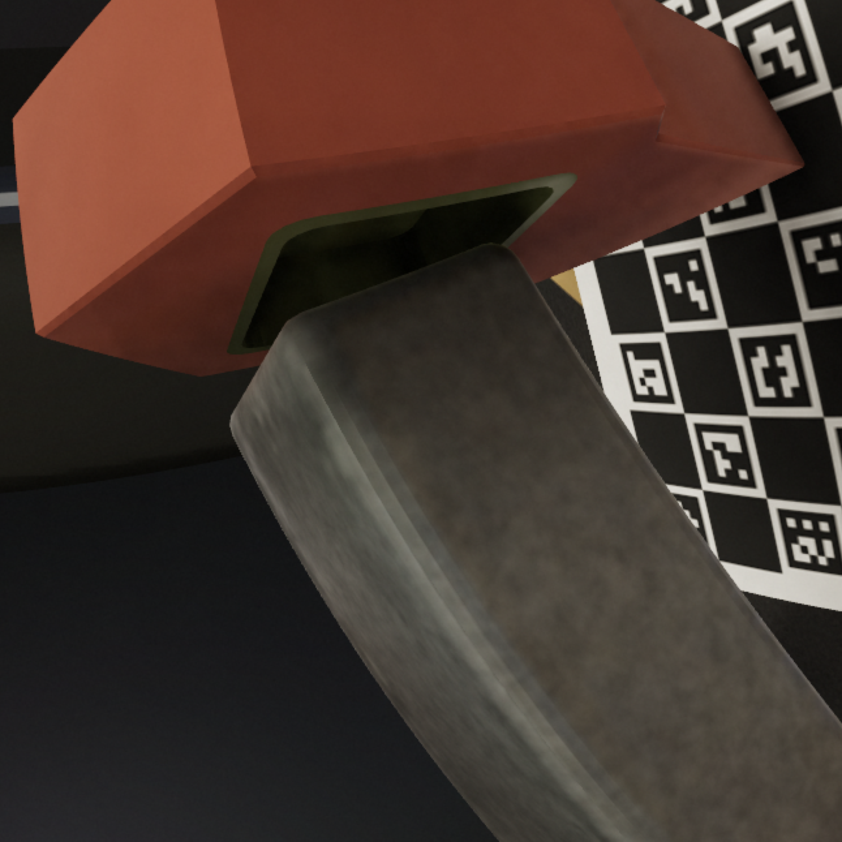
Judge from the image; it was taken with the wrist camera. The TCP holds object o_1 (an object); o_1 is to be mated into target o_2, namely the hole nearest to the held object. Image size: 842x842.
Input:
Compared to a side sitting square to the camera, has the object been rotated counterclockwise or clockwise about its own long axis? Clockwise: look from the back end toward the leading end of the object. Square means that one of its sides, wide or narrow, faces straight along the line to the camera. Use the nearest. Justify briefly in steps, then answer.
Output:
Across its leading end, its midline runs from [244, 374] to [438, 298]
Square to the camera, that would run from [245, 383] to [446, 285]
So it's rolled about 23° clockwise
So: Clockwise
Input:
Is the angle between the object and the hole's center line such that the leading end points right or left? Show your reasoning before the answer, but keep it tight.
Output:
Leading end at [346, 335]
50 mm back along its center line: [567, 686]
If it were straight, that would be at [504, 718]
The difference has a component of 71.5 px right
At about 8.83 px/mm, that's 71.5 / 8.83 = 8.1 mm
Its back end leans asin(8.1 / 50) = 9° that way, so its leading end points left
So: Left
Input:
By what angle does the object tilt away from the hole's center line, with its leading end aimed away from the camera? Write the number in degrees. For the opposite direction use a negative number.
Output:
-1
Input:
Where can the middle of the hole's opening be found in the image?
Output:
[379, 281]
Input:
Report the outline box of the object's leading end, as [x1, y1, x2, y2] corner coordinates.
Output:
[222, 227, 507, 414]
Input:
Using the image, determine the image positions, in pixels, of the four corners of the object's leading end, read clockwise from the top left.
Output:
[277, 313], [507, 227], [388, 348], [222, 414]
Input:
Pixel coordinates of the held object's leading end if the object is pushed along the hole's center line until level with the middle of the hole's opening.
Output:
[333, 294]
